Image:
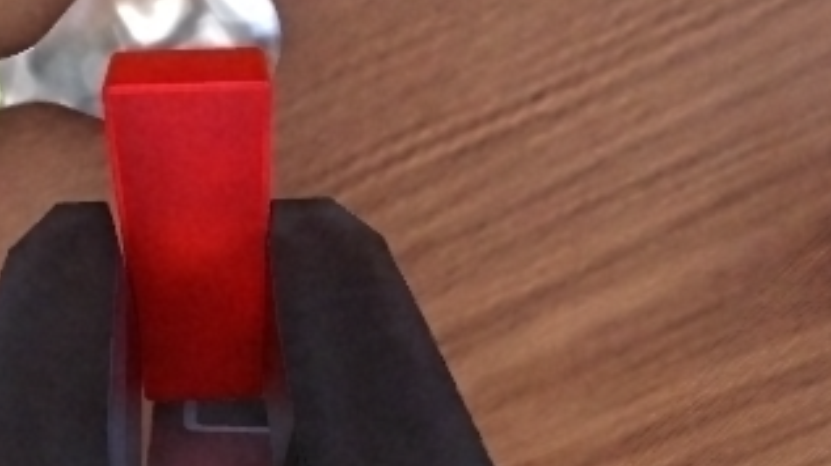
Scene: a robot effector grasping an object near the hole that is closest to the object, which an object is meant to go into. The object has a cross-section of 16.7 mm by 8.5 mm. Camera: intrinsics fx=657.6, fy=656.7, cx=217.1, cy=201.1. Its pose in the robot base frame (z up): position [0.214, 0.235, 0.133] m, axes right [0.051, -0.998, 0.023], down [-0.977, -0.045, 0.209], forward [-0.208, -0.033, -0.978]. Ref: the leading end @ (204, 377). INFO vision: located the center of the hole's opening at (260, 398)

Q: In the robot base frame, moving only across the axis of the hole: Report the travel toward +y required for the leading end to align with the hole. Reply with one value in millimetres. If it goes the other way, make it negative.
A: -8.5
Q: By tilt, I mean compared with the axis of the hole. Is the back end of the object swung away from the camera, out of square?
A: No
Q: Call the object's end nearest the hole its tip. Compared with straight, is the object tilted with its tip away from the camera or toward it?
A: It's tilted with its tip away from the camera.
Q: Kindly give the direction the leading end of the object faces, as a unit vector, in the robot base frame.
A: [-0.90, -0.08, -0.42]
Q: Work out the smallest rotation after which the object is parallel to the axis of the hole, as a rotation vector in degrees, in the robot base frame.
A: [1, 7, -4]
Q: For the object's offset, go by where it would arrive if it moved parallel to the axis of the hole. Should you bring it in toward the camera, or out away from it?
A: Out away from it
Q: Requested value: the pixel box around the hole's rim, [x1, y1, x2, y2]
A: [195, 369, 330, 429]
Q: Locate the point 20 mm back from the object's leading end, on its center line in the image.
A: (198, 276)
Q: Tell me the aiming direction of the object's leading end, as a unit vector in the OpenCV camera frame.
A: [0.02, 0.80, 0.60]
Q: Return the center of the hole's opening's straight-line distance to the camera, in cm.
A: 10.1 cm
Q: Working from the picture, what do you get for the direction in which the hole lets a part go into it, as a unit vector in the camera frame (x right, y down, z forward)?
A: [-0.06, 0.87, 0.49]
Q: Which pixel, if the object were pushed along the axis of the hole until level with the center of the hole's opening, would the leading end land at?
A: (202, 396)
